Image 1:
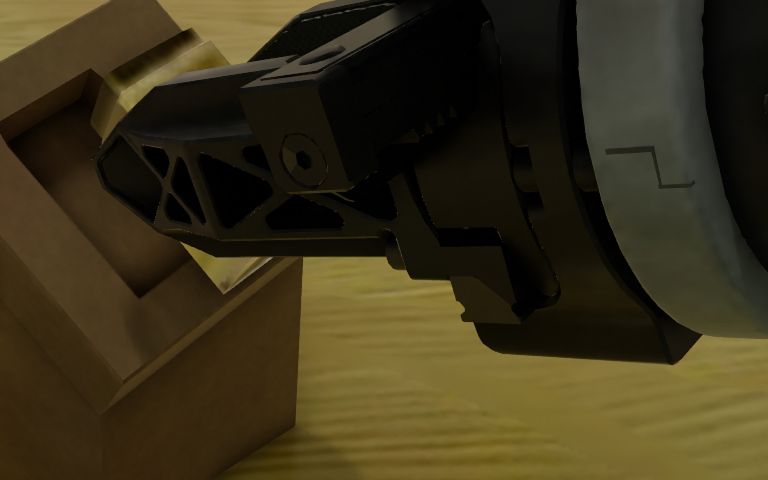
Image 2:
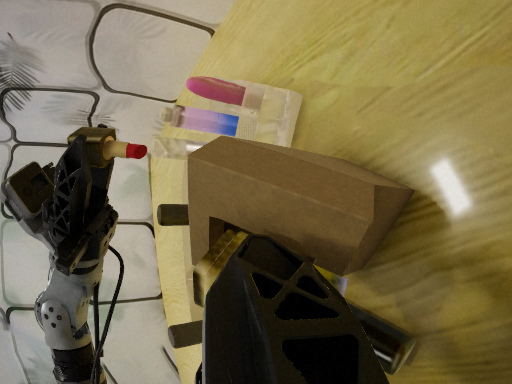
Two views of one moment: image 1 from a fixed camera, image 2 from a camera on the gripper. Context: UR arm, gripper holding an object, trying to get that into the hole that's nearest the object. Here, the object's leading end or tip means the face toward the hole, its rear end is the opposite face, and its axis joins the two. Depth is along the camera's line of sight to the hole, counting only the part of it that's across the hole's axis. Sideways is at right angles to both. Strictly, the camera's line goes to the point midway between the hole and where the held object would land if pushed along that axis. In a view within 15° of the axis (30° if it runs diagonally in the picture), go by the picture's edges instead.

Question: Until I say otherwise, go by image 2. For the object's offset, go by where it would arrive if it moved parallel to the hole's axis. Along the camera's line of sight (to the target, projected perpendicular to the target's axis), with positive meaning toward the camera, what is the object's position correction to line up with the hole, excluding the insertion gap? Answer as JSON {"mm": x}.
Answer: {"mm": -10.0}
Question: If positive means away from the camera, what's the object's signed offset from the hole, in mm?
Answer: -10.0 mm
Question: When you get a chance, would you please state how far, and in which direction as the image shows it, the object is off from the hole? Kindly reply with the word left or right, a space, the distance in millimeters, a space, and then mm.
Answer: right 9.9 mm
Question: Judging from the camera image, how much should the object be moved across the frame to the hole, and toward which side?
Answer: 9.9 mm toward the left
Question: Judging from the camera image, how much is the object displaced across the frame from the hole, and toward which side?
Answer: 9.9 mm toward the right
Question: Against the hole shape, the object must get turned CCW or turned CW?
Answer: CCW
